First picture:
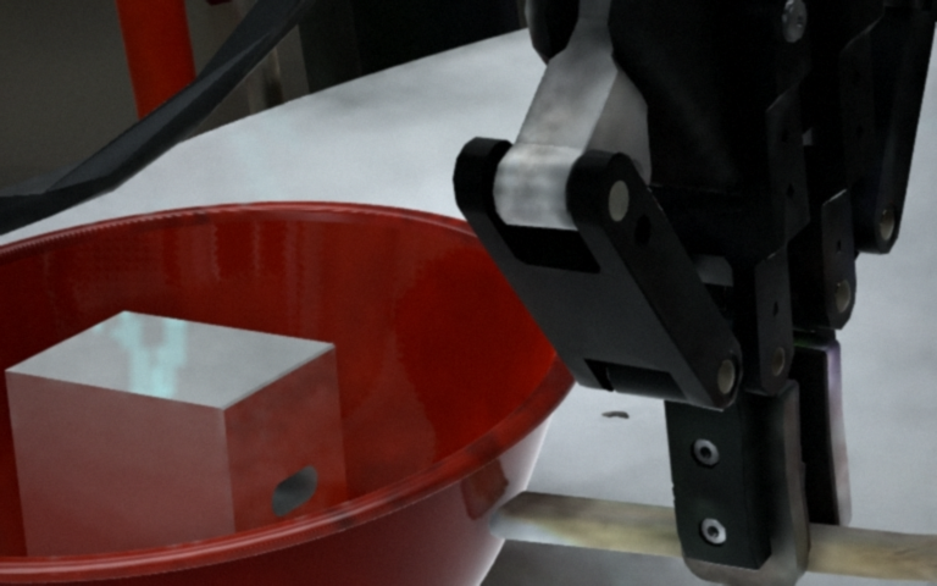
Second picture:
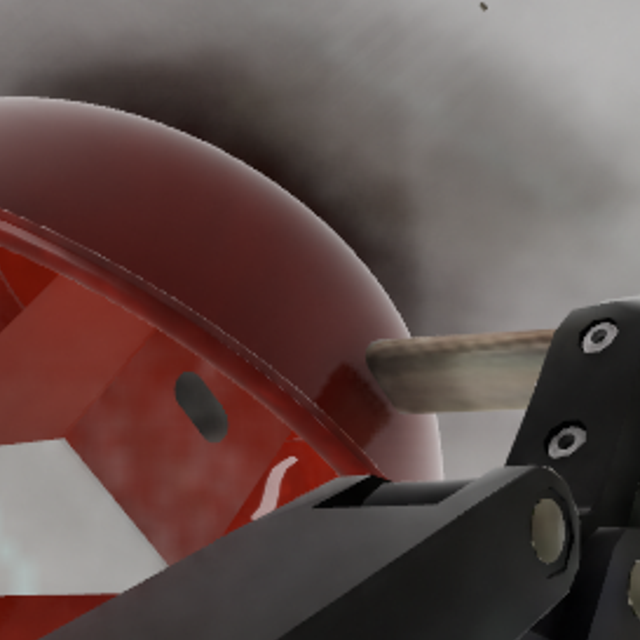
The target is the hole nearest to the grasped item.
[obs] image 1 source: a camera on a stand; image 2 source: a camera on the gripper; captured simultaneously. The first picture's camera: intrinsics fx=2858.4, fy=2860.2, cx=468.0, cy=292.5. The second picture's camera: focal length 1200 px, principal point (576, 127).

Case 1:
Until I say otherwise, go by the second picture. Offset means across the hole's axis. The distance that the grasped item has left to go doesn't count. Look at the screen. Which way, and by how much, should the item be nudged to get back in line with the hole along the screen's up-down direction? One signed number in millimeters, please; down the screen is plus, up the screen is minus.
+1 mm

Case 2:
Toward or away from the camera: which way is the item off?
Toward the camera

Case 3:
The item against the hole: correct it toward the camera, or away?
away

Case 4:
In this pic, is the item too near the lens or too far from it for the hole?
Too near

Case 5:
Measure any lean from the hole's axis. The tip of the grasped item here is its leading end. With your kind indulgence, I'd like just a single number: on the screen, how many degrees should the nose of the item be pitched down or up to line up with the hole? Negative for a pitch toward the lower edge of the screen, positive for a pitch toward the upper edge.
-3°

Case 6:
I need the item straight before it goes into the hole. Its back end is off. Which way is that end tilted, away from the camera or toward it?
Toward the camera.

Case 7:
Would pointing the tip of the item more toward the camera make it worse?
No

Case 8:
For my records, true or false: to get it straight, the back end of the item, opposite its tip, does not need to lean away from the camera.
False
